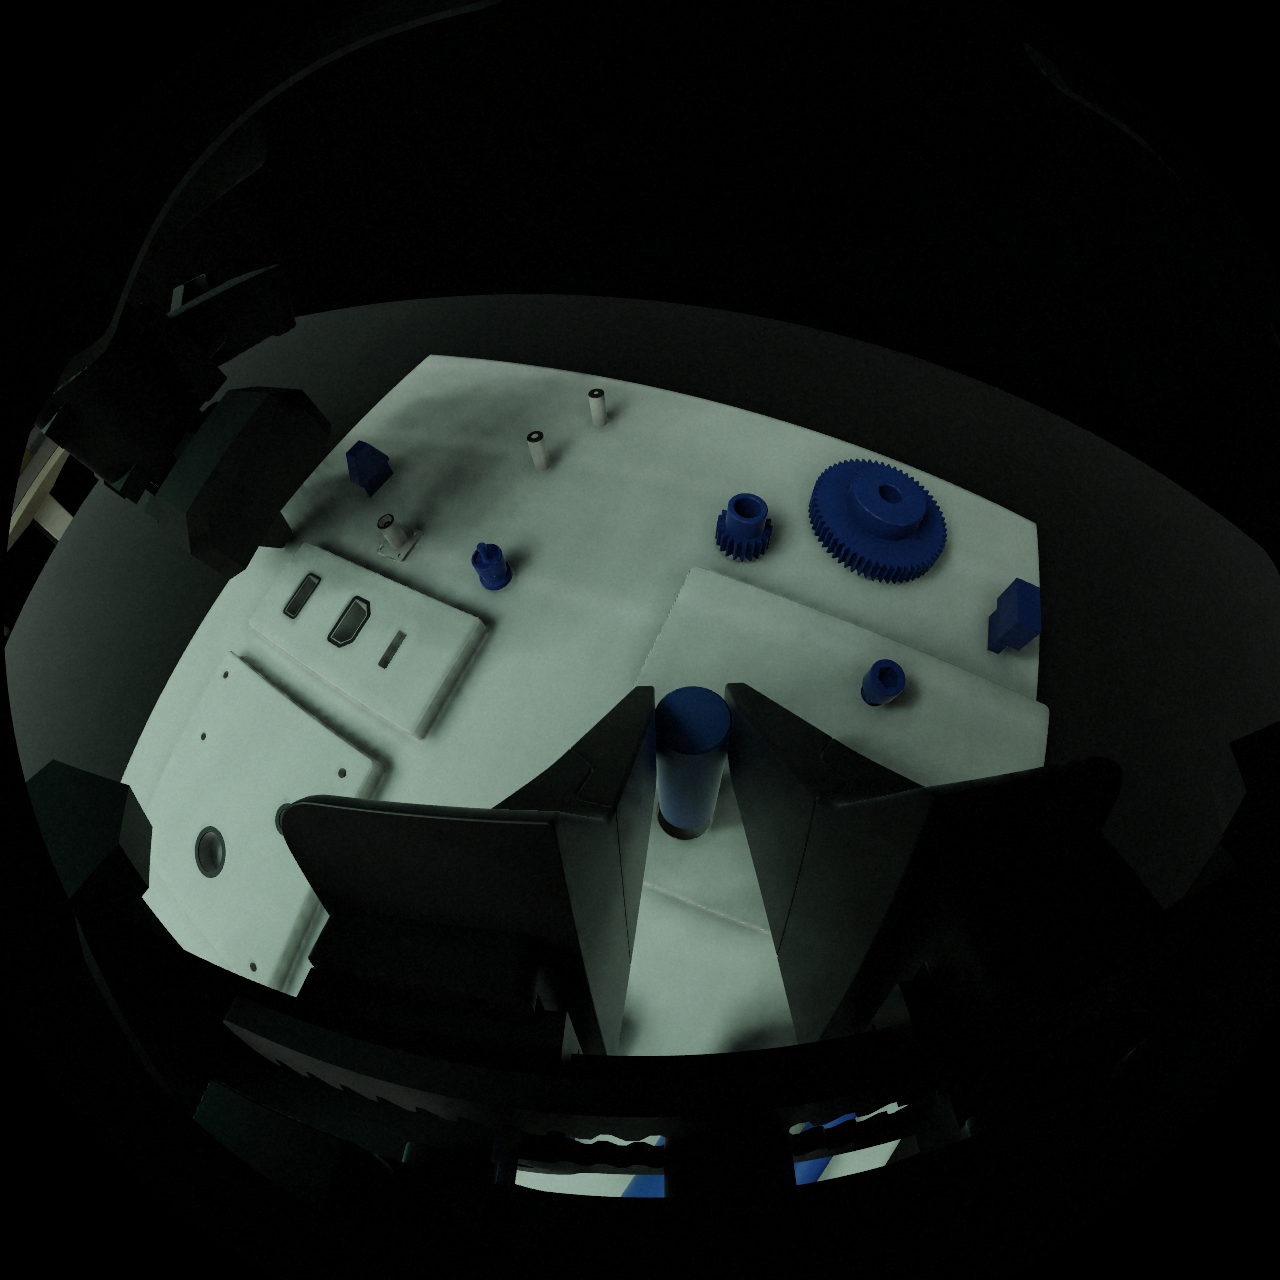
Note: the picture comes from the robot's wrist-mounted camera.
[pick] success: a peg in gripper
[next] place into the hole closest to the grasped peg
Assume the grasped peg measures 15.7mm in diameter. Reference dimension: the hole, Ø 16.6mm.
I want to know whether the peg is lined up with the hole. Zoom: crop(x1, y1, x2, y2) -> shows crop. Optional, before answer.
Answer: crop(610, 680, 790, 860)
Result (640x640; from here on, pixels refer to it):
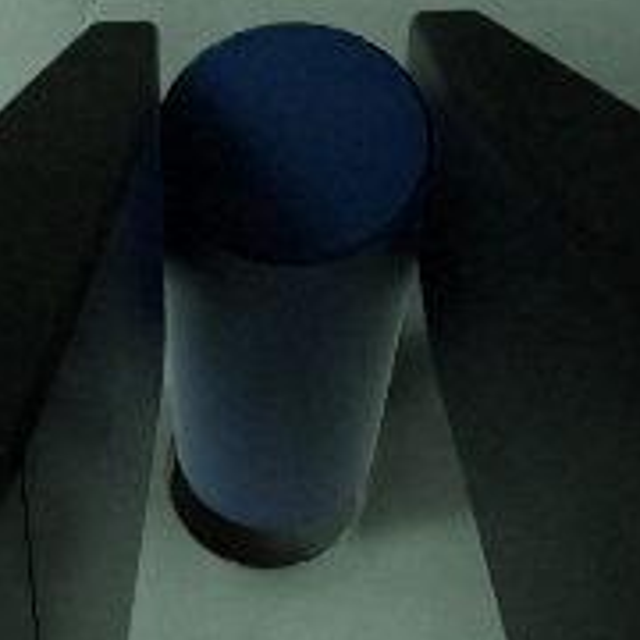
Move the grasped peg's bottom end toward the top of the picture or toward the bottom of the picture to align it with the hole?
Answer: Down
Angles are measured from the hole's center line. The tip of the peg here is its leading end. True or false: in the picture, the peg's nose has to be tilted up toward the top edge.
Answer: True
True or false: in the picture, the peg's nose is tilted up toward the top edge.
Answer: False
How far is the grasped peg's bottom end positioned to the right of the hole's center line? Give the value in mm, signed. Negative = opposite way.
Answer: 0
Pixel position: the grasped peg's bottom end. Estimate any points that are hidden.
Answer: [275, 438]
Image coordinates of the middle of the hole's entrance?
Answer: [269, 467]
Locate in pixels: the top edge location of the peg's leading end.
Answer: [272, 348]
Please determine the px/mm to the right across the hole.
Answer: 12.1
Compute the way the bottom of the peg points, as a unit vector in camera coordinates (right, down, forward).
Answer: [0.06, 0.62, 0.78]
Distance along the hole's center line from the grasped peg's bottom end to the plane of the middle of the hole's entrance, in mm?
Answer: Hard to tell from nearly end-on: about 0 to 14 mm. A look from the side would settle it.
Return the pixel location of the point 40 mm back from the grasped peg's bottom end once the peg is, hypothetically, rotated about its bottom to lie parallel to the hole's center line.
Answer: [300, 345]
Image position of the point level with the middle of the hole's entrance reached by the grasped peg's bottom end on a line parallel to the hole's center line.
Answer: [272, 450]
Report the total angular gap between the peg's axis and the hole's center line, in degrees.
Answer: 12°
